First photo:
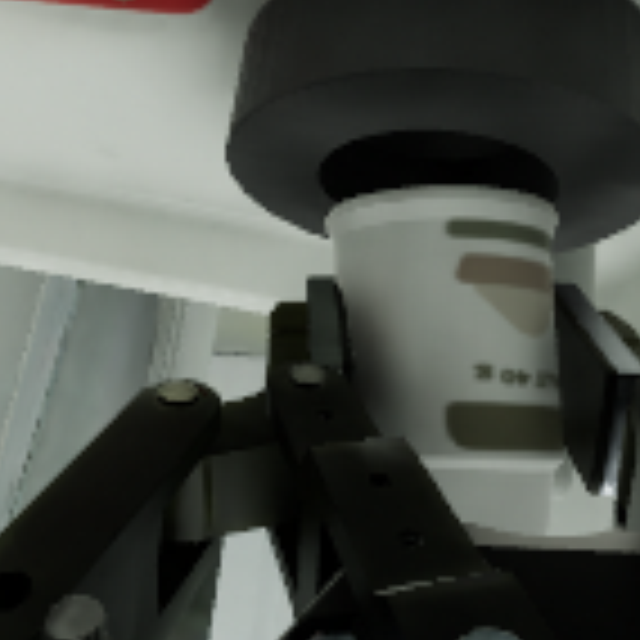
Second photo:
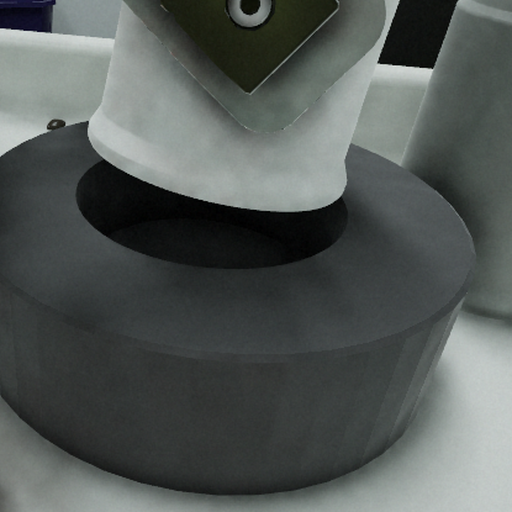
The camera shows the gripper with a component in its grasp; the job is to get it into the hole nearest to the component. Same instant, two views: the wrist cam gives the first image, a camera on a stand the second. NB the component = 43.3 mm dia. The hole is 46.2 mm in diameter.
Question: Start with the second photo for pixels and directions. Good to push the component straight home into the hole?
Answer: Not yet. Tilt the component's rear end 8° left and 7° toward the camera, pivoting on its leading end. Move the component 1.1 mm toward the camera. Then slide it straight in.
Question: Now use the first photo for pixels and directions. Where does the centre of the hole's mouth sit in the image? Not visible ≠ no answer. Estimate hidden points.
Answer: x=434, y=186
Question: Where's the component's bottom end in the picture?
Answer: x=438, y=216
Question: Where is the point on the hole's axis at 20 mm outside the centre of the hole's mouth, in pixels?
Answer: x=428, y=283
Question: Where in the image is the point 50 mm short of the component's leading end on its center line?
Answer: x=449, y=492
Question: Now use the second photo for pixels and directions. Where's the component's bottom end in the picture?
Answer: x=212, y=158
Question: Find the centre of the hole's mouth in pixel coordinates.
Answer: x=208, y=194
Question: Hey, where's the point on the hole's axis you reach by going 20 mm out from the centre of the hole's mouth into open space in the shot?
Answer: x=222, y=80
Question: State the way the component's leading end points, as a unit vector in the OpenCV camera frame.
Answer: [-0.17, 0.88, 0.45]
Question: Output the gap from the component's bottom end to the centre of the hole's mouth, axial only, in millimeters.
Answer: 6.3 mm
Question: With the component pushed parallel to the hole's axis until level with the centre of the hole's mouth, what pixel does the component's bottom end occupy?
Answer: x=208, y=191
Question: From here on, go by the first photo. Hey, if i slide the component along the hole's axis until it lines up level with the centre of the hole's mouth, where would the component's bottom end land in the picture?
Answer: x=440, y=187
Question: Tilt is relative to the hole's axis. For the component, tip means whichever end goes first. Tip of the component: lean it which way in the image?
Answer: Right
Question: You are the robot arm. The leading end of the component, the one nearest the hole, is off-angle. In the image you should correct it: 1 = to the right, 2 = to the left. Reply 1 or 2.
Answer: 1
